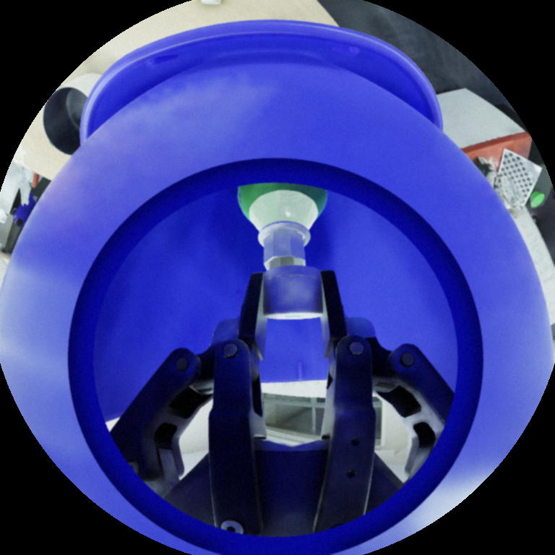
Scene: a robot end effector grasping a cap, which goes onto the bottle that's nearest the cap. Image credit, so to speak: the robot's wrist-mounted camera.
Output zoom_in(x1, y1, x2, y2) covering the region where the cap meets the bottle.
zoom_in(220, 210, 370, 360)
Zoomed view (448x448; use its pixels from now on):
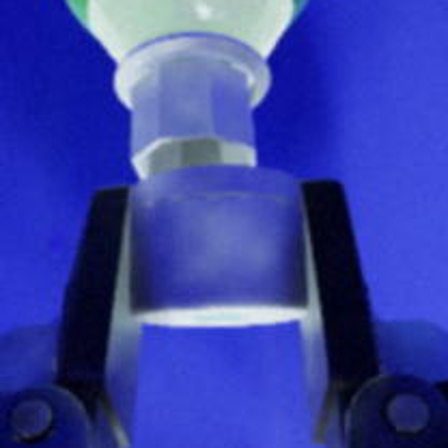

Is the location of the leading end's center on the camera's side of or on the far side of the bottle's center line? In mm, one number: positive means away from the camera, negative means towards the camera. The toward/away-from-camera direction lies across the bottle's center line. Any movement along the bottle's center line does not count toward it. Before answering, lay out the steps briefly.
Leading end at (217, 193), bottle at (195, 165)
Gap along the axis ≈ 10.9 mm
Pushed straight on, it lands at (214, 136)
Its miss has a component of 28.2 px towards the camera
Scale that way ≈ 2.58 px/mm
Offset = 28.2 / 2.58 = 10.9 mm
Answer: -10.9

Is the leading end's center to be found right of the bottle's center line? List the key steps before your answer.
Leading end at (217, 193), bottle at (195, 165)
Gap along the axis ≈ 10.9 mm
Pushed straight on, it lands at (214, 136)
Its miss has a component of 20.1 px right
Scale that way ≈ 5.45 px/mm
Offset = 20.1 / 5.45 = 3.7 mm
Answer: yes

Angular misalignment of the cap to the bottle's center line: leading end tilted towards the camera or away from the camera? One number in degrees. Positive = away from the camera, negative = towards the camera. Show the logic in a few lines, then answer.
Leading end at (217, 193)
20 mm back along its center line: (220, 314)
If it were straight, that would be at (222, 311)
The difference has a component of 2.9 px away from the camera
At about 1.39 px/mm, that's 2.9 / 1.39 = 2.1 mm
Its tail end leans asin(2.1 / 20) = 6° that way, so its leading end points towards the camera
Answer: -6
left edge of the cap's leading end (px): (128, 196)
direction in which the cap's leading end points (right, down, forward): [-0.01, -0.95, 0.30]
